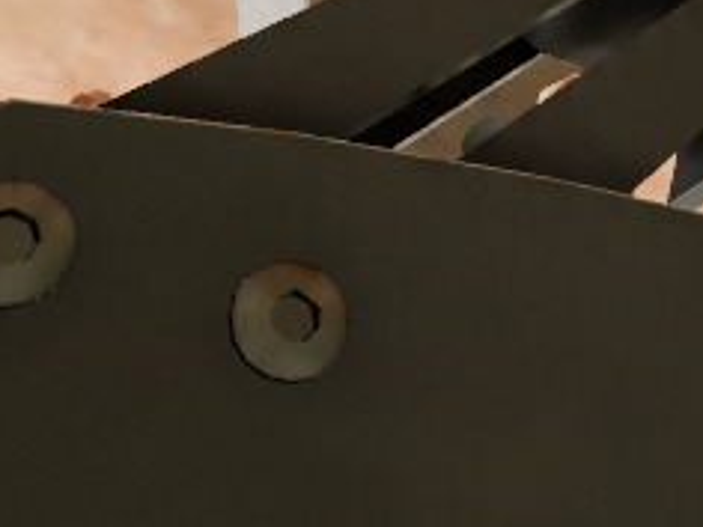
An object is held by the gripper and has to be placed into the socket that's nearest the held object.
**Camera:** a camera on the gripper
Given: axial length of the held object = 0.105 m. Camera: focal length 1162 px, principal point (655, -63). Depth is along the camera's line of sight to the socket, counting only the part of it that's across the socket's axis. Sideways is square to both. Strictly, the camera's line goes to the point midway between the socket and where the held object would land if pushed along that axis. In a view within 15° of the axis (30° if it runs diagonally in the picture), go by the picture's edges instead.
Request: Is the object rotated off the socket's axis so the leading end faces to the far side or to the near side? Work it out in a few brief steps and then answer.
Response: Leading end at (568, 127)
10 mm back along its center line: (622, 77)
If it were straight, that would be at (615, 82)
The difference has a component of 8.9 px to the far side
At about 7.08 px/mm, that's 8.9 / 7.08 = 1.3 mm
Its rear end leans asin(1.3 / 10) = 7° that way, so its leading end points to the near side
=> Near side

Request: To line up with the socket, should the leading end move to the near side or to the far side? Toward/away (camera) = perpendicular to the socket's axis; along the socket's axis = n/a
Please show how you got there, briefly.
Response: Leading end at (568, 127), socket at (502, 154)
Gap along the axis ≈ 20.7 mm
Pushed straight in, it lands at (483, 206)
Its miss has a component of 49.6 px to the near side
Scale that way ≈ 6.86 px/mm
Offset = 49.6 / 6.86 = 7.2 mm
=> Far side
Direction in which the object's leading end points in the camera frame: [-0.59, 0.60, 0.54]
